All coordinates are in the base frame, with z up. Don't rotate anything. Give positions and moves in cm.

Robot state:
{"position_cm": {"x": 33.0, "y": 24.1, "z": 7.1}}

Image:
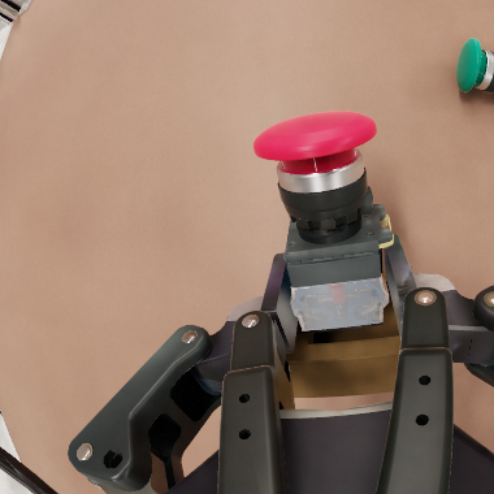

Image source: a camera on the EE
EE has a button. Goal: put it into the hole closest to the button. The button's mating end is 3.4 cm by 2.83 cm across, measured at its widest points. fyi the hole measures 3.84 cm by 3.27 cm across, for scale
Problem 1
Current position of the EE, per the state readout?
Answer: {"x": 33.0, "y": 24.1, "z": 7.1}
